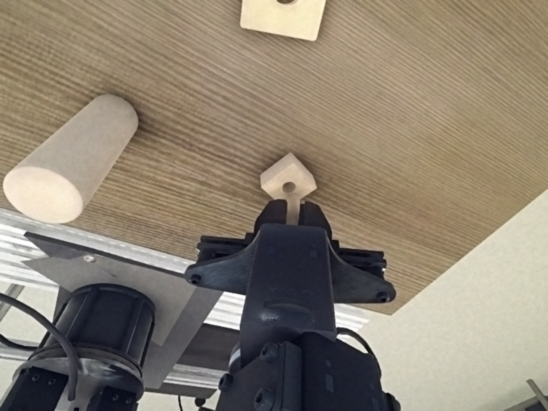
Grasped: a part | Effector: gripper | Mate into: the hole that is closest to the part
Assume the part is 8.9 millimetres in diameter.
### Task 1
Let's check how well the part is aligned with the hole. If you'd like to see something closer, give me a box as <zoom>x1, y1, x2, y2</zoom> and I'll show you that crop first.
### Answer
<zoom>240, 160, 340, 260</zoom>
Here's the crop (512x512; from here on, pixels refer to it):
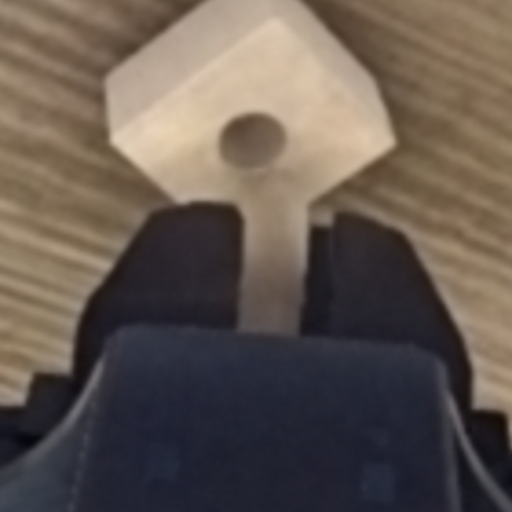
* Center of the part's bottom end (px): (276, 193)
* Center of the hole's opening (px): (252, 143)
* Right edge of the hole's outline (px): (286, 135)
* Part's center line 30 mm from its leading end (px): (269, 310)
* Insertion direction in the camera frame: [-0.09, -0.60, 0.79]
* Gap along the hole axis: 2 mm
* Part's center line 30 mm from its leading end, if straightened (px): (308, 328)
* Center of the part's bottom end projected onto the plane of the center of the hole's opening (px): (275, 186)
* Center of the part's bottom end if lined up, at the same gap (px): (254, 150)
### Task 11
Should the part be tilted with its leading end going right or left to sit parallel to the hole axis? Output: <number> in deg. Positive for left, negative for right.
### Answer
8
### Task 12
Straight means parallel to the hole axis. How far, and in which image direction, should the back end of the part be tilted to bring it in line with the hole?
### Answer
8° to the right
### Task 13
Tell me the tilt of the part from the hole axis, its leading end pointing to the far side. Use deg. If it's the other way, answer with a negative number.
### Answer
8
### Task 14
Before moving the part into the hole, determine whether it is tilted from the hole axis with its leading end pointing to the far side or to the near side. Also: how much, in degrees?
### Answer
Far side, 8°
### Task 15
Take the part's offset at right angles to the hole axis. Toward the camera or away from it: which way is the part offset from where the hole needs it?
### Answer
Away
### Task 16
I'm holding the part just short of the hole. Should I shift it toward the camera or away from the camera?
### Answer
I should shift it toward the camera.
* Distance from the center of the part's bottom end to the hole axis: 8 mm
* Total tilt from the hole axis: 11°
